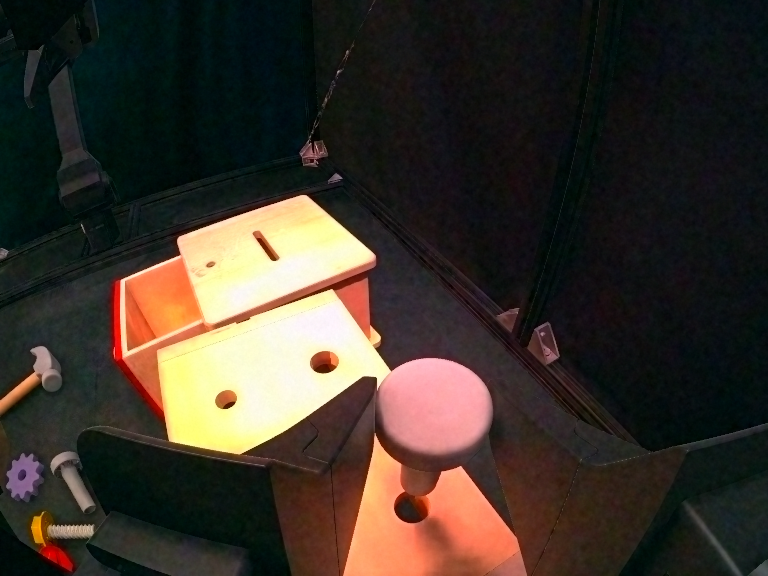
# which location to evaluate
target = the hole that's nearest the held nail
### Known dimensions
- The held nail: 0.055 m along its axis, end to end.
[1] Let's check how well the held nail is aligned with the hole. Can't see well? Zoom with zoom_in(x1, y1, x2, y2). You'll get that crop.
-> zoom_in(340, 380, 510, 550)
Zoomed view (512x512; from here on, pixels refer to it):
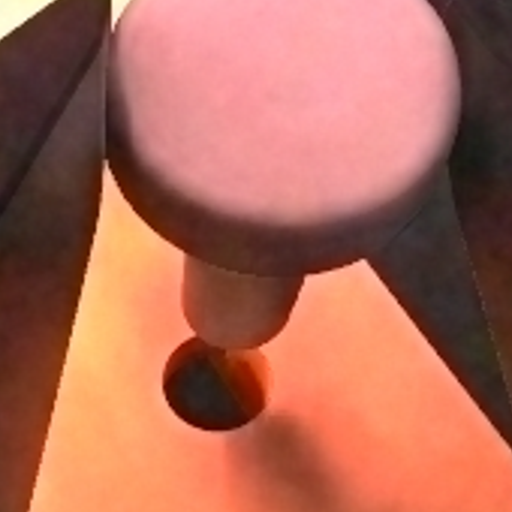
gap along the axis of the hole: 25.7 mm
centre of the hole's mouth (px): (217, 381)
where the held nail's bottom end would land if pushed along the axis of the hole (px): (223, 362)
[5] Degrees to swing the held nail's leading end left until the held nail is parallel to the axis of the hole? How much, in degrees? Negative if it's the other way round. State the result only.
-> -0.3
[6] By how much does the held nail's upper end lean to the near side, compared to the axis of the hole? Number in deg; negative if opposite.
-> -1.1
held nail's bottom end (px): (236, 301)
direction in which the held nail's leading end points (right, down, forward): [-0.01, 0.78, 0.63]
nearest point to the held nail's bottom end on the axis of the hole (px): (230, 322)
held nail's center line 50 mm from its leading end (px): (281, 94)
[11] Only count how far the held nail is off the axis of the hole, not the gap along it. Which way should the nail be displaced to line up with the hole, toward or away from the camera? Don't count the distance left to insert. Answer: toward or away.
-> toward
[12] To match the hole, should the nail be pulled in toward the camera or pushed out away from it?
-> Pulled in
